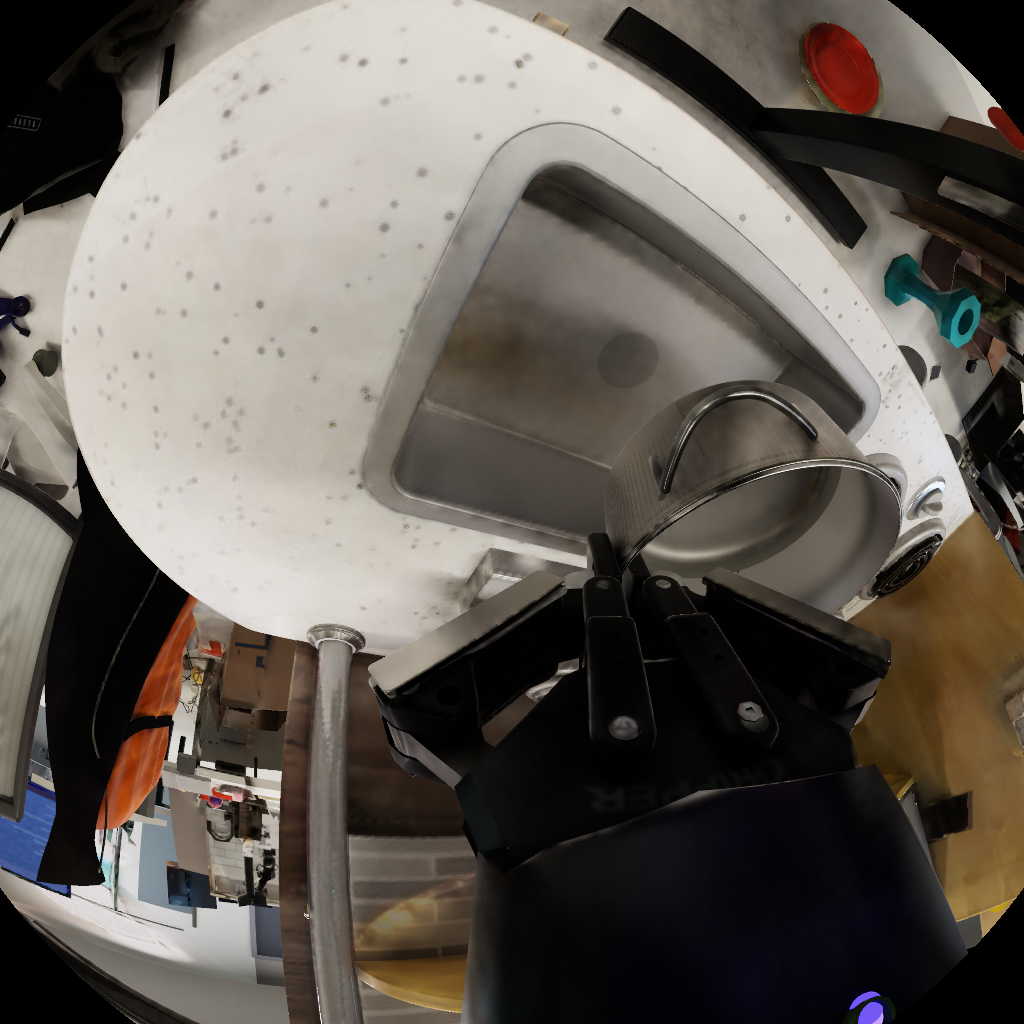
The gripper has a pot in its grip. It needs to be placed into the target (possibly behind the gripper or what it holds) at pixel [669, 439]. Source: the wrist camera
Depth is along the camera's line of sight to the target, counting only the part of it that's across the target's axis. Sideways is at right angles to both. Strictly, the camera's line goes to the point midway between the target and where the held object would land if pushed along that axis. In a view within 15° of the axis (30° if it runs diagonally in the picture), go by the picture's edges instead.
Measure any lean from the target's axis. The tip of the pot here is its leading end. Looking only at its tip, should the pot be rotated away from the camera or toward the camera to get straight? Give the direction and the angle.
Toward the camera, 5°
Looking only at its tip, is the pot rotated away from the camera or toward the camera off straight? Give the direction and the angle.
Away from the camera, 5°
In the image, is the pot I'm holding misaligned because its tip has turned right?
Yes
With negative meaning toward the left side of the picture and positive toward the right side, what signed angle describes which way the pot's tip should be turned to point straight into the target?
-6°
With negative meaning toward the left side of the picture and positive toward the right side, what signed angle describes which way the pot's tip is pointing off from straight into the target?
+6°
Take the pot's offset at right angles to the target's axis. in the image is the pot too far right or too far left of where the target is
too far right
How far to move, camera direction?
21.7 mm toward the camera.
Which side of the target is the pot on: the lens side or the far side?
the far side
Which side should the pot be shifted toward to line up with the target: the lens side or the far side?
the lens side
